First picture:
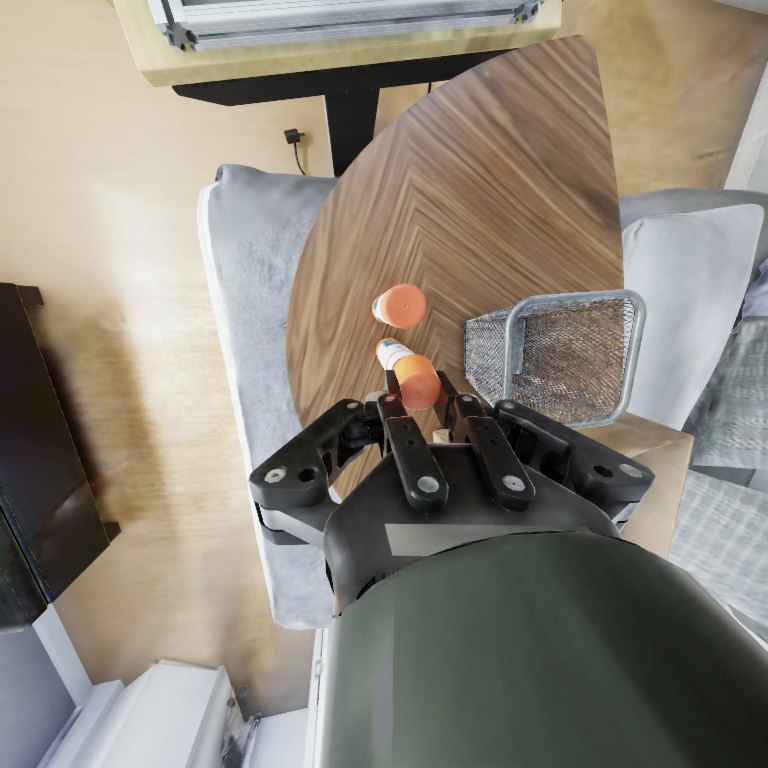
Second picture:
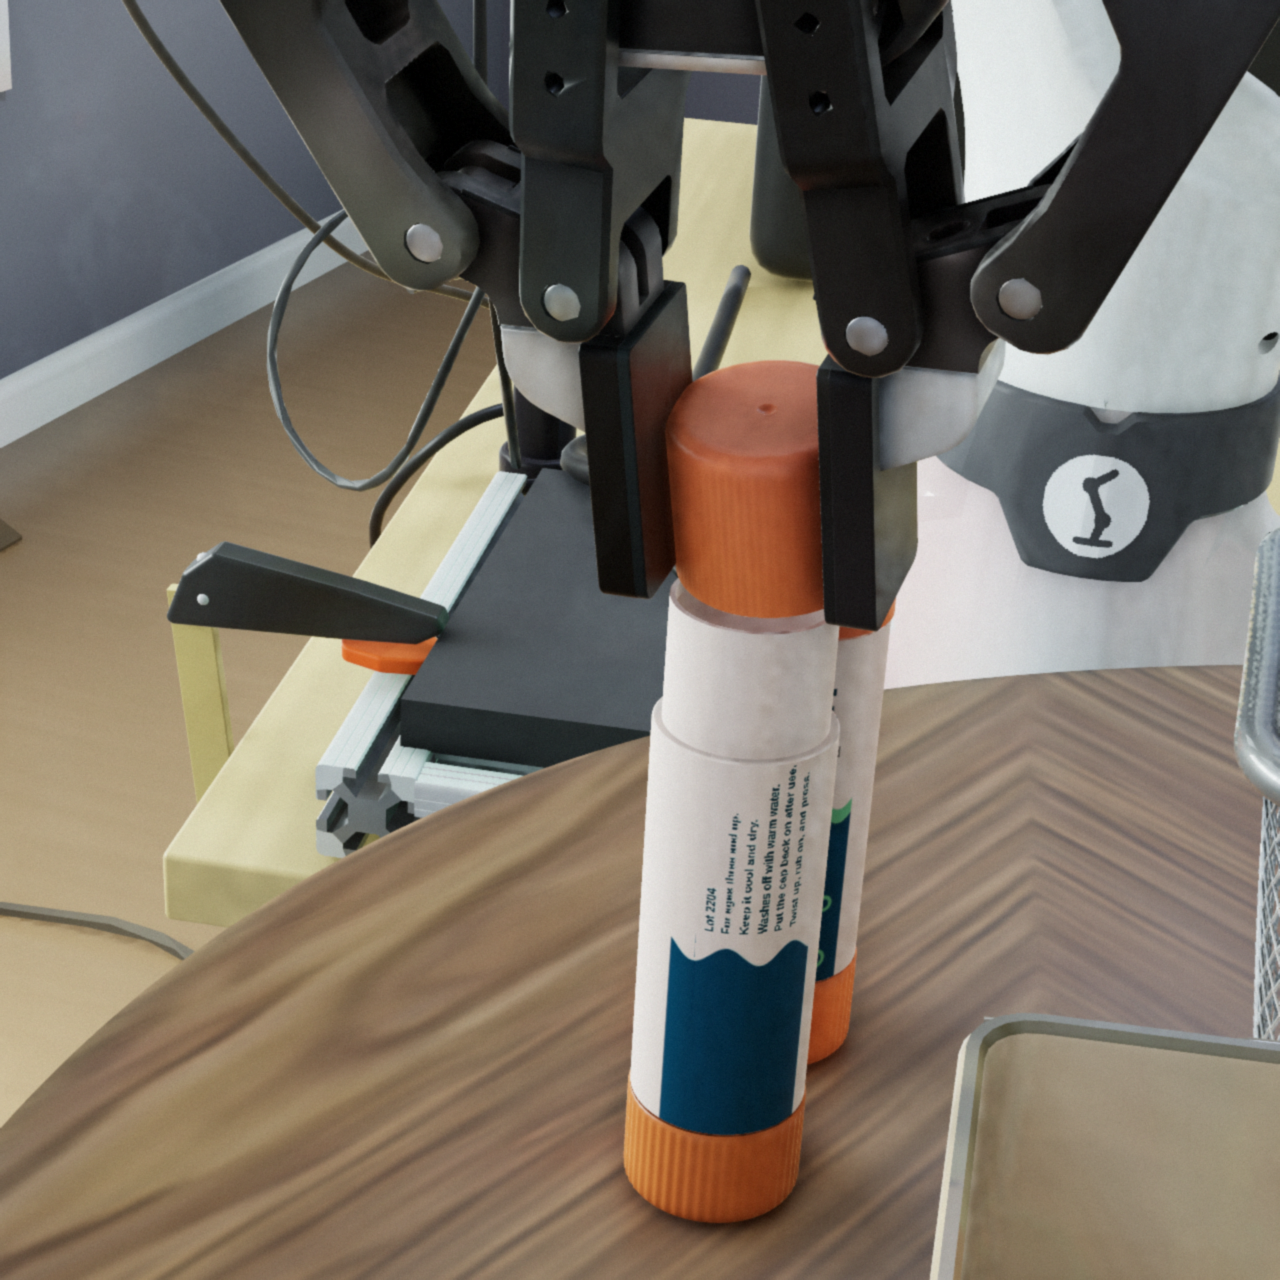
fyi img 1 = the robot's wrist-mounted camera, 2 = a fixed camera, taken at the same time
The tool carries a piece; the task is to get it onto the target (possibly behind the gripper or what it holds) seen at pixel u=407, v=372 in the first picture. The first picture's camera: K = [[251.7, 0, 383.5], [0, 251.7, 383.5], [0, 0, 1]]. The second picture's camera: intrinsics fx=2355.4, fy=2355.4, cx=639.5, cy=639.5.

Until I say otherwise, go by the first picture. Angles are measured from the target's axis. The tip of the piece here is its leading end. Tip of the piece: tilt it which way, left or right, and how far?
3° to the left
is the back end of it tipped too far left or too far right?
left
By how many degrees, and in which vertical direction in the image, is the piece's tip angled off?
14° up
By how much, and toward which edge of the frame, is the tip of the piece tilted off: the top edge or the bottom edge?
14° toward the top edge
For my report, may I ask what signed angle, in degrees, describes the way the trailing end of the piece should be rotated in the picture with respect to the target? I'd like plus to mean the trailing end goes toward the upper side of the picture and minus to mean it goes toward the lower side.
+14°
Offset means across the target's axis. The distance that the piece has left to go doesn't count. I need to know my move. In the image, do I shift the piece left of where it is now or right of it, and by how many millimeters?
Left of it, 2.2 mm
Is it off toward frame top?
Yes
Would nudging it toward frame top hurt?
Yes
